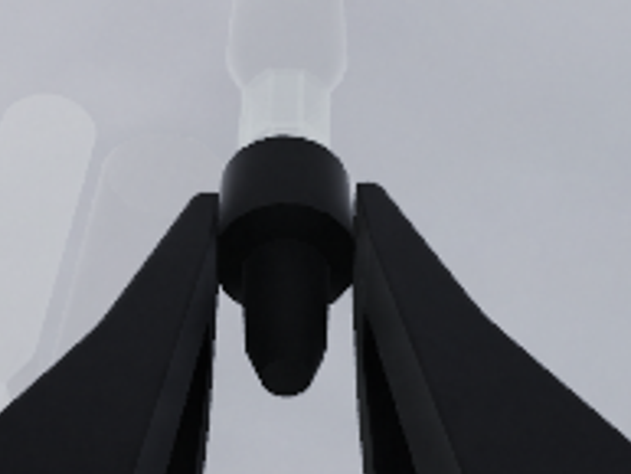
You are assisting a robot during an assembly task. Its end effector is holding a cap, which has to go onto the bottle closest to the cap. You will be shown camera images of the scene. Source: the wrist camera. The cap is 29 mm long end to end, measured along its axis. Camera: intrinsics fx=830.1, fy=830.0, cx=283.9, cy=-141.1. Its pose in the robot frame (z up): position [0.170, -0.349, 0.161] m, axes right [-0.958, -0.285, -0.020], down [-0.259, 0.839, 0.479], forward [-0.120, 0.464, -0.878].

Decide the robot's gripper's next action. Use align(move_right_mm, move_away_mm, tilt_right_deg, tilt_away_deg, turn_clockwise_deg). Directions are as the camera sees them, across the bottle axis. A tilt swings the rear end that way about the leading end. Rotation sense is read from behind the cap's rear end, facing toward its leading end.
align(-0.3, -2.4, -1, 10, 0)

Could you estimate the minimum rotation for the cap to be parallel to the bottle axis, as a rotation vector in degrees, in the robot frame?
[-10, -2, 0]

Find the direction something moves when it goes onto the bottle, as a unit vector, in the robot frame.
[0.00, 0.00, -1.00]

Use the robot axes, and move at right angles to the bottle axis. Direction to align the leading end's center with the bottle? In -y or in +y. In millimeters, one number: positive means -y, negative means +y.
2.2

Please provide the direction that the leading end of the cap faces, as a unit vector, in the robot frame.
[-0.04, 0.17, -0.99]
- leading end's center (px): (284, 189)
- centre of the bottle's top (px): (283, 154)
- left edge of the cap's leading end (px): (219, 187)
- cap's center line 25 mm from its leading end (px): (283, 344)
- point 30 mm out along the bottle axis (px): (278, 366)
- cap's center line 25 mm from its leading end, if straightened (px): (280, 370)
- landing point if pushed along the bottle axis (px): (285, 165)
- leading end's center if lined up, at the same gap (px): (282, 177)
